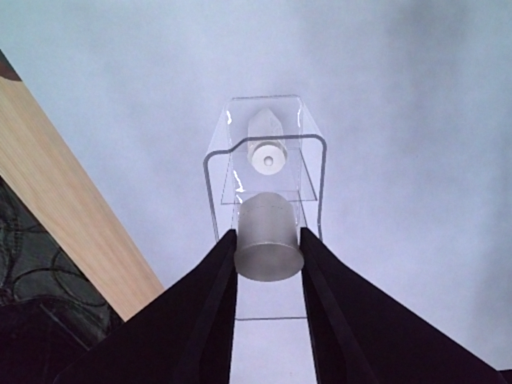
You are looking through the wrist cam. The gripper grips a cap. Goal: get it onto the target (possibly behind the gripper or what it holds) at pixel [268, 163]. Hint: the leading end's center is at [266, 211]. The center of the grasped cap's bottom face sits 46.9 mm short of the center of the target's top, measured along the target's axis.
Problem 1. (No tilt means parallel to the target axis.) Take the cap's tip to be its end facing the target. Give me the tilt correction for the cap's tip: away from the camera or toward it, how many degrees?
Away from the camera, 12°

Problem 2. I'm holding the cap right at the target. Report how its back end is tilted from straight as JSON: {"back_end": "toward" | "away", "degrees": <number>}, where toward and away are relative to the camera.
{"back_end": "away", "degrees": 12}

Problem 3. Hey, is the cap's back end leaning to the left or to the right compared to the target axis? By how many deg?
left, 1°

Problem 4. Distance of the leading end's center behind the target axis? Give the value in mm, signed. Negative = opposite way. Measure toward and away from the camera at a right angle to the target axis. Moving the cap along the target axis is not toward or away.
0
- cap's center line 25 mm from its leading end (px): [268, 261]
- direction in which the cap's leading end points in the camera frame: [0.00, -0.70, 0.72]
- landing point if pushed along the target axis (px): [264, 163]
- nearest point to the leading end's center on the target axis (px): [272, 211]
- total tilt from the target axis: 12°
